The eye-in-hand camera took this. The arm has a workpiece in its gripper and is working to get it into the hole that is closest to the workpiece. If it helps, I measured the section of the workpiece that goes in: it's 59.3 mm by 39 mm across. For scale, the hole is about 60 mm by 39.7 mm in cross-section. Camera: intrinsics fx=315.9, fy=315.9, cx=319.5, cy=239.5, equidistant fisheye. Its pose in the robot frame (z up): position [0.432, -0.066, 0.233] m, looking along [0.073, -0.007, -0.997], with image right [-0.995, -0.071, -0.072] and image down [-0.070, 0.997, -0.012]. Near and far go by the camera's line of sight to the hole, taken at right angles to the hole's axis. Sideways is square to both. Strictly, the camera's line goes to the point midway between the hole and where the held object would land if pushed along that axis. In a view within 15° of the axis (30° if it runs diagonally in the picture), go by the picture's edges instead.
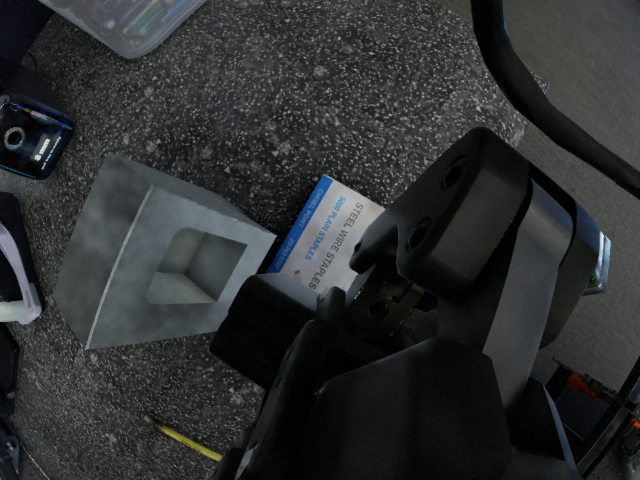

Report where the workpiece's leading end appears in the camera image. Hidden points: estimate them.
(247, 307)
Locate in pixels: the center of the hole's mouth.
(200, 270)
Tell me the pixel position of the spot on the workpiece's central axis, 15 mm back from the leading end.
(273, 324)
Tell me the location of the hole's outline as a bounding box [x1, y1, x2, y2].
[141, 224, 248, 304]
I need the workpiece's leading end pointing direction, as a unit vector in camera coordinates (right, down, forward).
[-0.86, -0.50, 0.14]
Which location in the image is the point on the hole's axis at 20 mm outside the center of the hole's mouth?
(228, 293)
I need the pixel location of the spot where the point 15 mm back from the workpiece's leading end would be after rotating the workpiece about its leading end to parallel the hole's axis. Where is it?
(271, 325)
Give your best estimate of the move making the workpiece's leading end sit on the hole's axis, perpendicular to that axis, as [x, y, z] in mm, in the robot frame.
[0.5, -2.1, 5.3]
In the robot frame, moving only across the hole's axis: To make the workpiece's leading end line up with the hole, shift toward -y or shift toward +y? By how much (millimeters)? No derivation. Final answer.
2 mm -y
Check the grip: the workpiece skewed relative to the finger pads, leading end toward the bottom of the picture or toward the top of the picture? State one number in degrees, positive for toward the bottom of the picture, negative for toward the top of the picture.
0
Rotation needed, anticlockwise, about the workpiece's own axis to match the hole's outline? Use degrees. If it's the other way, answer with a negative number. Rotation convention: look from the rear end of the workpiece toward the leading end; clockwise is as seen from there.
2
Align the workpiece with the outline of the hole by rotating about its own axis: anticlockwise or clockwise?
Anticlockwise
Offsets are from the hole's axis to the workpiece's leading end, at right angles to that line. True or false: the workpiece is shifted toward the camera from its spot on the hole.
False
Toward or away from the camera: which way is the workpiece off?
Away from the camera
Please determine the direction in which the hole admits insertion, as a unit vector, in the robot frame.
[0.87, -0.43, -0.25]
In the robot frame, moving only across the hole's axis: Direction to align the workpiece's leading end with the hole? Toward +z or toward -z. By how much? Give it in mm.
5 mm +z
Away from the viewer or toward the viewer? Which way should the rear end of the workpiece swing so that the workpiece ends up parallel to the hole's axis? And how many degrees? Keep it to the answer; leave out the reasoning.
10° toward
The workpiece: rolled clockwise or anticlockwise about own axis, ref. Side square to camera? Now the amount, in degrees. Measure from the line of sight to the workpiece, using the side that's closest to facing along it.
17° anticlockwise
